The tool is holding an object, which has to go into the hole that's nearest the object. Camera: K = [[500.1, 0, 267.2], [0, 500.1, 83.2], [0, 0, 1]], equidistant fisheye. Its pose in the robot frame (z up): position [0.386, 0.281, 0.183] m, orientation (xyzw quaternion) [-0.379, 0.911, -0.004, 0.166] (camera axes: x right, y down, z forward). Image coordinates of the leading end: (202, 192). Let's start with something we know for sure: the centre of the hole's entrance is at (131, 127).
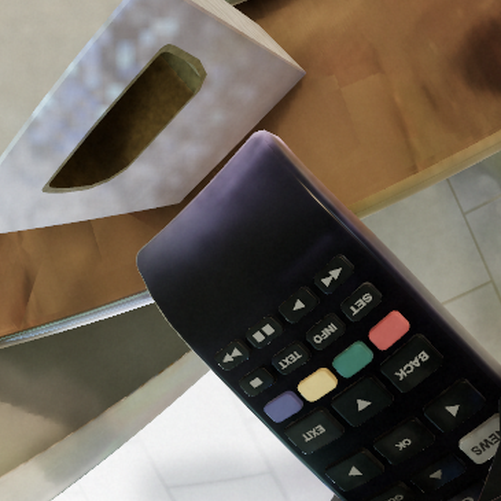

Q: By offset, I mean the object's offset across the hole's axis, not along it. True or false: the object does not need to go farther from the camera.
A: False

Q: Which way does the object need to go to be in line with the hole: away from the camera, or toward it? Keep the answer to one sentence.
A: It needs to go away from the camera.
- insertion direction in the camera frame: [-0.66, -0.69, 0.30]
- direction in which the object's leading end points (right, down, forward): [-0.66, -0.69, 0.30]
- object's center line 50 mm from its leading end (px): (353, 359)

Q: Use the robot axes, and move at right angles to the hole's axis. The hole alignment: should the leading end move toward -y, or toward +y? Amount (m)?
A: +y, 0.0041 m

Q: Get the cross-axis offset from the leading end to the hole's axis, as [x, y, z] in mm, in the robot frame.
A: [0.0, 4.1, -0.7]
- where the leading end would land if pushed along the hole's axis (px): (140, 116)

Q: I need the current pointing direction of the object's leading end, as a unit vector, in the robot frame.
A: [1.00, 0.00, 0.01]

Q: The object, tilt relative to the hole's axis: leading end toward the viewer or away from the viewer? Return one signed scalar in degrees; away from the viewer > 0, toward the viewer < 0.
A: 0

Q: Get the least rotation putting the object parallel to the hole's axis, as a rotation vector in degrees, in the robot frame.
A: [0, 0, 0]
